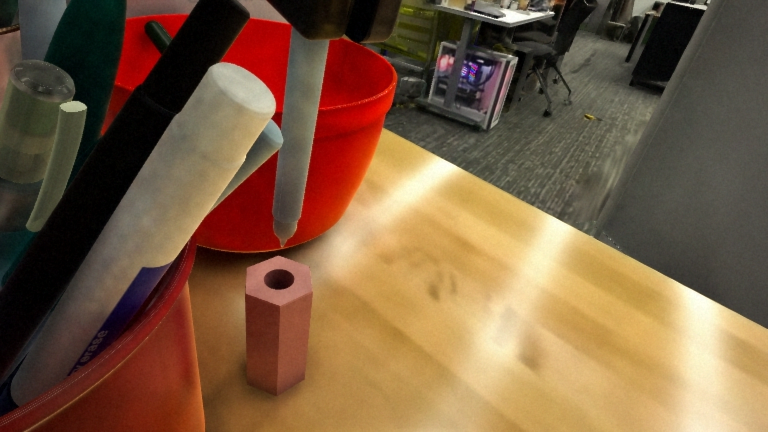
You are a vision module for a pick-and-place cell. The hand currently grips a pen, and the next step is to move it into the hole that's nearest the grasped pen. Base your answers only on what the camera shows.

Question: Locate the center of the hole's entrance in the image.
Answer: (279, 279)

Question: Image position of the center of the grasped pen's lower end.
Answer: (282, 246)

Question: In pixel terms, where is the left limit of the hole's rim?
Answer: (263, 279)

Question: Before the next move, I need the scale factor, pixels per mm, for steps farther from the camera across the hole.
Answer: 2.2

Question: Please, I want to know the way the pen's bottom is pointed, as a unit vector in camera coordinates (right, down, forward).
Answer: [-0.24, 0.73, 0.64]

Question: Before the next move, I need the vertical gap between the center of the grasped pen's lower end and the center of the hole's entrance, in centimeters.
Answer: 0.91 cm

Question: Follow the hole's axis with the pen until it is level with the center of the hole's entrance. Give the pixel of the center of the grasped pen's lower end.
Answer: (281, 268)

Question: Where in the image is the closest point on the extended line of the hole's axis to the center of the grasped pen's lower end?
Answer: (279, 256)

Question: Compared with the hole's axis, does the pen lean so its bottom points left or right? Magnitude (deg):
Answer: left, 4°

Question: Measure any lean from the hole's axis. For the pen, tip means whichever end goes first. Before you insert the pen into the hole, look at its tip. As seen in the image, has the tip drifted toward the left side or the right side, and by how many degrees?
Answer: The left side, 4 degrees

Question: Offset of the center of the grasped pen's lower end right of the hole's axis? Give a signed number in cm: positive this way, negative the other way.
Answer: 0.05

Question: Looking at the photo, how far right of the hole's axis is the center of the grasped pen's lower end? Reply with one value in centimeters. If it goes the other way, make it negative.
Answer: 0.05

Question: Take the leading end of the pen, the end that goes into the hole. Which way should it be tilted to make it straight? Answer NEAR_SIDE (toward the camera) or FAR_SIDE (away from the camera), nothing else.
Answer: NEAR_SIDE

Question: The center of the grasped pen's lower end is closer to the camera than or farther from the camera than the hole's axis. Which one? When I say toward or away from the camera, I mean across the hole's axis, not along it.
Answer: farther

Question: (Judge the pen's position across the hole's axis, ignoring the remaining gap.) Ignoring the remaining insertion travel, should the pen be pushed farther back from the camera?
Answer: No.

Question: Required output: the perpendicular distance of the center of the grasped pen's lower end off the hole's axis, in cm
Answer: 0.48 cm
